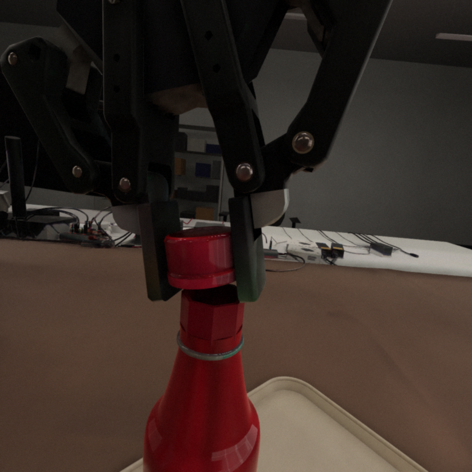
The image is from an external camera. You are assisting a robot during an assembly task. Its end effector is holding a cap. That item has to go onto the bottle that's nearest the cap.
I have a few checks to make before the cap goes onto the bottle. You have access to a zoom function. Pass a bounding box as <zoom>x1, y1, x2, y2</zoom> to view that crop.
<zoom>130, 210, 270, 350</zoom>
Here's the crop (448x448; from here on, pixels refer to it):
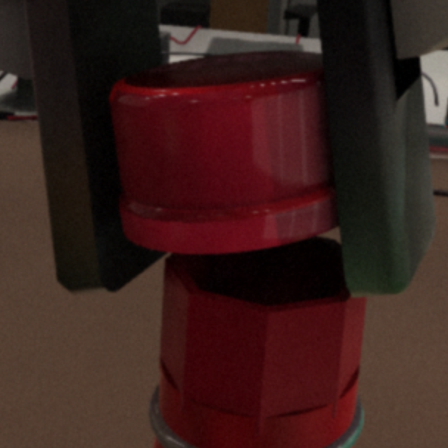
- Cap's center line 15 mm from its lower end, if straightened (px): [254, 88]
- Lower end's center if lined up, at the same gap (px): [271, 221]
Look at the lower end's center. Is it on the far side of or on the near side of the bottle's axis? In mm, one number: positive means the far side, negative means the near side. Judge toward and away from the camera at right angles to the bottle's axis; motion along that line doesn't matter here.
3.6
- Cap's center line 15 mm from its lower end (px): [232, 87]
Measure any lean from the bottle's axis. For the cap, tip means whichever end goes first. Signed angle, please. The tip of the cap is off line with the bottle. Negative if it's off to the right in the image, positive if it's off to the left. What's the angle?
-10°
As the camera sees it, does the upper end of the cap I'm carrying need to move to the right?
Yes
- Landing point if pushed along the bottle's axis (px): [243, 250]
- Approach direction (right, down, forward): [-0.09, 0.97, 0.21]
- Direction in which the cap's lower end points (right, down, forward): [0.09, 0.98, 0.17]
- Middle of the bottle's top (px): [268, 264]
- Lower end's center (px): [246, 209]
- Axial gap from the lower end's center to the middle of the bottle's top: 5.3 mm
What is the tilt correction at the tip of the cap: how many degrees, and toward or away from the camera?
3° away from the camera
